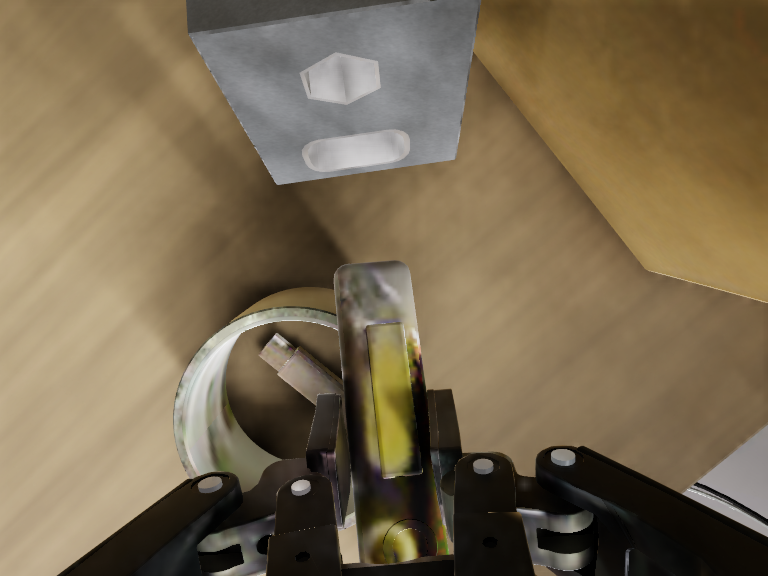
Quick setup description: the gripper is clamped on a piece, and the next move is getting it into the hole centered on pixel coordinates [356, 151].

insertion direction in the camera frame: [-0.13, -0.96, 0.23]
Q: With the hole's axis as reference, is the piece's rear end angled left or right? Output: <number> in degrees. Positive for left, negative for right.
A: 1
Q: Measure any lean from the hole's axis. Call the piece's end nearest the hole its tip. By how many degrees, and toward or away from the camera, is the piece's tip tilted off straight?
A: 5 degrees, away from the camera.
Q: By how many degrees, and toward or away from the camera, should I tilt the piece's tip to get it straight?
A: 5 degrees, toward the camera.
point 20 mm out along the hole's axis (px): (364,211)
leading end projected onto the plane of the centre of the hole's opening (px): (359,179)
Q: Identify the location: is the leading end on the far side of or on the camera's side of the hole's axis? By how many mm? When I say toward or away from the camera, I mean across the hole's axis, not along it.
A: far side, 20.3 mm
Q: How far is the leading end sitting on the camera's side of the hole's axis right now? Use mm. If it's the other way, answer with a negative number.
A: -20.3
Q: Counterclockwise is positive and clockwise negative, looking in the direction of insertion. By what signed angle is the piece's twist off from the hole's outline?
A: -8°
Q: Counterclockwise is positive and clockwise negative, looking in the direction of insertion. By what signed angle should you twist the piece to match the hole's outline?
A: +8°
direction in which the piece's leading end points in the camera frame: [-0.11, -0.94, 0.32]
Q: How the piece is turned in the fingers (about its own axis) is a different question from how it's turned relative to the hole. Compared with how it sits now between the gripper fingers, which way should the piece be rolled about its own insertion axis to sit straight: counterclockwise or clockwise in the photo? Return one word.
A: counterclockwise
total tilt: 5°
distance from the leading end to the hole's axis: 20.3 mm
